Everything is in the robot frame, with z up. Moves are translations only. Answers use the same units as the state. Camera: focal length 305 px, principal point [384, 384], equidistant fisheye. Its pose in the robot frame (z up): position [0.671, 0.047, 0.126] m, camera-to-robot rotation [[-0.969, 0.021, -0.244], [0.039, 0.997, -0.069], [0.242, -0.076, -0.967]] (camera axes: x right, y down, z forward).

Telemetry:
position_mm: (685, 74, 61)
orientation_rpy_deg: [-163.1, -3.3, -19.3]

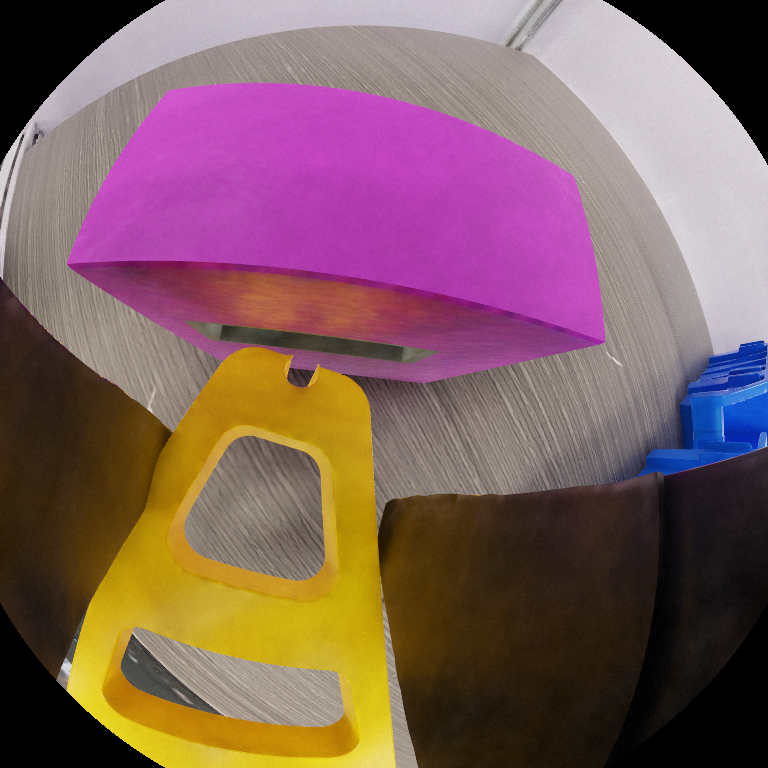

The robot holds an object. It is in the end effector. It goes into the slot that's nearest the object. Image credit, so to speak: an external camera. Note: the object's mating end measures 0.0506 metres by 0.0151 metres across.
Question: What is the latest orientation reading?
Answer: [-163.1, -3.3, -19.3]
